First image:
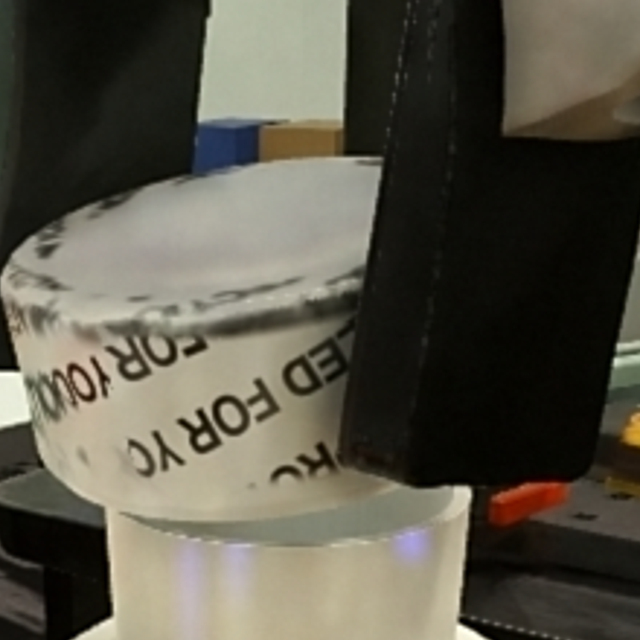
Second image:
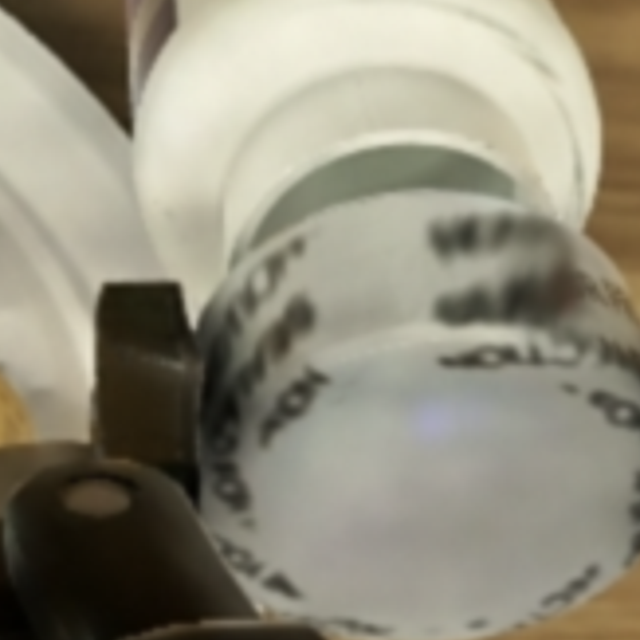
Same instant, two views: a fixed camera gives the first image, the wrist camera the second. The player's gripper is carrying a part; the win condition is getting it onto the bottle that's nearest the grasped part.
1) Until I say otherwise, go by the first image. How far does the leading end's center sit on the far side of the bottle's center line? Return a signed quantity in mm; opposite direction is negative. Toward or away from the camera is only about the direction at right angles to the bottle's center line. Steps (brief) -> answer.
The first image: leading end at (266, 424), bottle at (284, 487)
The second image: leading end at (407, 343), bottle at (398, 283)
Let g be the gap along the axis, d the offset away from the first image's camera, and s the offset to the right in the first image
s ≈ -1.5 mm
In the first image it looks 5.3 mm out along the axis: 0.96 g + 0.3 d = 5.3
In the second image it looks 5.2 mm out along the axis: 0.56 g - 0.74 d - 0.37 s = 5.2
Solving: g = 6.1 mm, d = -1.7 mm
So: -1.7
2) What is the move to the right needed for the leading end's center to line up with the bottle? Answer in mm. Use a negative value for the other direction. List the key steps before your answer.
Leading end at (266, 424), bottle at (284, 487)
Gap along the axis ≈ 6.1 mm
Pushed straight on, it lands at (265, 493)
Its miss has a component of 18.1 px to the left
Scale that way ≈ 11.86 px/mm
Offset = 18.1 / 11.86 = 1.5 mm
So: 1.5
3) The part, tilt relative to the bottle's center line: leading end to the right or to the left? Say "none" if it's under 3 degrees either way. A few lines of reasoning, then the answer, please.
Leading end at (266, 424)
10 mm back along its center line: (250, 313)
If it were straight, that would be at (266, 307)
The difference has a component of 15.9 px to the left
At about 12.36 px/mm, that's 15.9 / 12.36 = 1.3 mm
Its back end leans asin(1.3 / 10) = 7° that way, so its leading end points to the right
So: Right
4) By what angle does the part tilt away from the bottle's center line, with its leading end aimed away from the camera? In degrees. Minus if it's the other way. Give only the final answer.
9
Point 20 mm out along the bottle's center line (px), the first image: (286, 256)
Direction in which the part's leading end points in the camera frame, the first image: [0.20, 0.89, 0.42]
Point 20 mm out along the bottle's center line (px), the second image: (435, 420)
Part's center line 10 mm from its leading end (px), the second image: (424, 431)
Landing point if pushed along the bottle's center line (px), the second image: (397, 304)
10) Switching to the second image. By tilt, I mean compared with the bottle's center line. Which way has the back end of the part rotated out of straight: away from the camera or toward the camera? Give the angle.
Away from the camera, 12°
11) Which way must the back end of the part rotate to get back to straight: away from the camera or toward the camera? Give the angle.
Toward the camera, 12°
